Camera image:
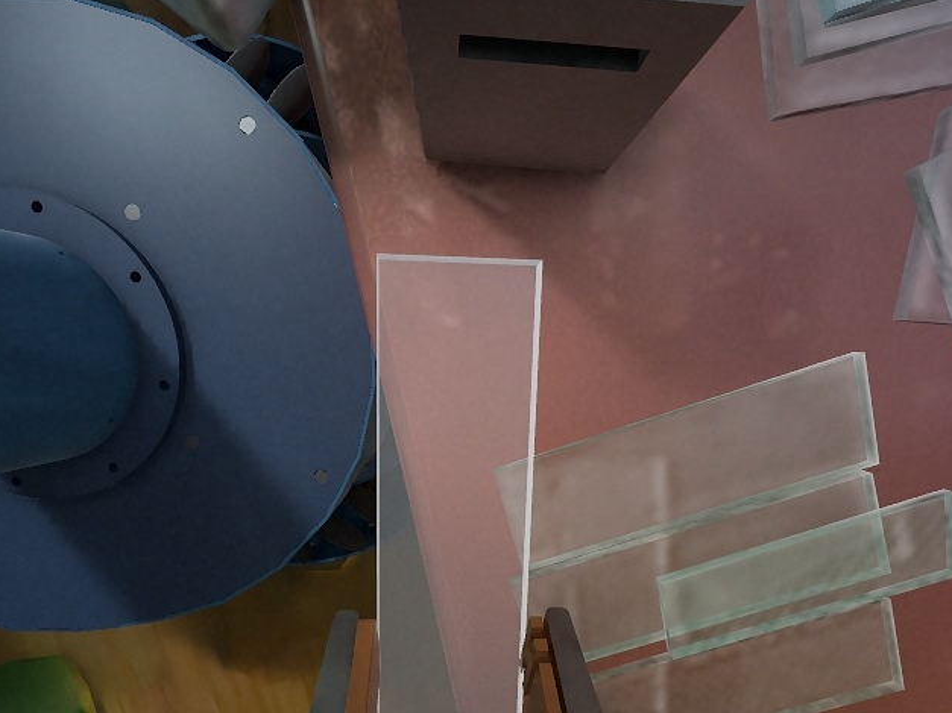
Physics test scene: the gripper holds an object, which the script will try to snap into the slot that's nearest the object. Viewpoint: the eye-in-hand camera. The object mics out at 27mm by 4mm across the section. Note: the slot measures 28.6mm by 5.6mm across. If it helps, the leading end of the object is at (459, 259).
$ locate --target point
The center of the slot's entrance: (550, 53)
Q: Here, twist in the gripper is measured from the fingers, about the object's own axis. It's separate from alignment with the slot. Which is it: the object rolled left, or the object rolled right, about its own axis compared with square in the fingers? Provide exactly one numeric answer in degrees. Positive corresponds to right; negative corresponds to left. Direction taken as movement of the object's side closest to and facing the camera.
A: 1.3

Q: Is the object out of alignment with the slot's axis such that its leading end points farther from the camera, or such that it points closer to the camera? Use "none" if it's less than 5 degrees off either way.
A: none

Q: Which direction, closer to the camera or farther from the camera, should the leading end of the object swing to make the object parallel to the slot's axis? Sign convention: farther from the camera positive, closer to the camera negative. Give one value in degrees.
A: -2.7

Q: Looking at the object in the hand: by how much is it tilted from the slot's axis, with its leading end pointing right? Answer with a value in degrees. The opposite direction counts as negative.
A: -3.5

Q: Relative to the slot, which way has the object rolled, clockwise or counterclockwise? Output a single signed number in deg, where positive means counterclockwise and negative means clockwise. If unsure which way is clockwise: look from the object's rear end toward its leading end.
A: -4.6
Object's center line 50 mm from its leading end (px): (453, 547)
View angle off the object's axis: 77.0 degrees
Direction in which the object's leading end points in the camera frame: [0.02, -0.99, -0.14]
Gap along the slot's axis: 30.9 mm
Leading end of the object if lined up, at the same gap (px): (528, 265)
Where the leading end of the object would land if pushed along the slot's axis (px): (476, 49)
